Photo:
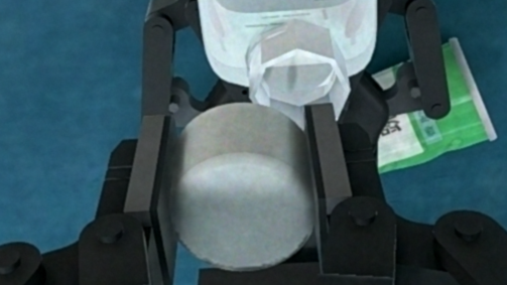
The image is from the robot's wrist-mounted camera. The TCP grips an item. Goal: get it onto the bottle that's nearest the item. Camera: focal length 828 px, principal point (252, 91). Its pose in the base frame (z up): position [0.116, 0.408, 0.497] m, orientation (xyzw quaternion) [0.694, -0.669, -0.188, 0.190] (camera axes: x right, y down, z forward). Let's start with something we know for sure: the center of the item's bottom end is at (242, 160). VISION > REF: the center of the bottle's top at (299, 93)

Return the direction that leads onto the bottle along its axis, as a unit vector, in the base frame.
[0.00, 0.00, -1.00]
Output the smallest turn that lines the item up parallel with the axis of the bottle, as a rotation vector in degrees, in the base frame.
[-1, 0, 0]
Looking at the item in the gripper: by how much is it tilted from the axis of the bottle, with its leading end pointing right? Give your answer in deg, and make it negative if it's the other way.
-1
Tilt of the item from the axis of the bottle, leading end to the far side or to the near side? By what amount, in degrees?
0°
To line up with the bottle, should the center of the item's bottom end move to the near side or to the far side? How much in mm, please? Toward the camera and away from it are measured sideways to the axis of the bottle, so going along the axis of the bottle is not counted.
near side, 0.6 mm
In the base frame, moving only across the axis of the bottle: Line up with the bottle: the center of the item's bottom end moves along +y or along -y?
-y
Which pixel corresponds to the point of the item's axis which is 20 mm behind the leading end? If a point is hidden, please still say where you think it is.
(242, 216)
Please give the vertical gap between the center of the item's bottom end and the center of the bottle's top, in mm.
28.7 mm
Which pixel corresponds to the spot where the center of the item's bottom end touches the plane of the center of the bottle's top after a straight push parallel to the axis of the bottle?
(244, 97)
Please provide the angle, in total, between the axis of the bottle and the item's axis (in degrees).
1°
